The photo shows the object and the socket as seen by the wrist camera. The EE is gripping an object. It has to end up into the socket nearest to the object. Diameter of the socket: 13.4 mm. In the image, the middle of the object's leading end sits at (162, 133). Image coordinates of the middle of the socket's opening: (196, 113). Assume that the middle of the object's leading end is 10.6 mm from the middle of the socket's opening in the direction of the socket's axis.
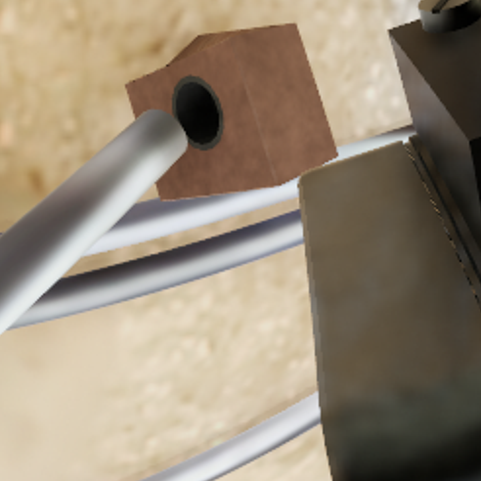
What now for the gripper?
Tilt the object's tail end 19° up in the image and 9° farther from the camera, pivoting on its leading end. Move the object 1.9 mm up in the image and 1.0 mm farther from the camera. Then slide it straight in.

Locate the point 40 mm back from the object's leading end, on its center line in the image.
(24, 262)

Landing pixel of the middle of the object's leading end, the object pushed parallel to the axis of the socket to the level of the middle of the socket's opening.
(202, 120)

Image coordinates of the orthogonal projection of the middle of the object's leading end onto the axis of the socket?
(157, 125)
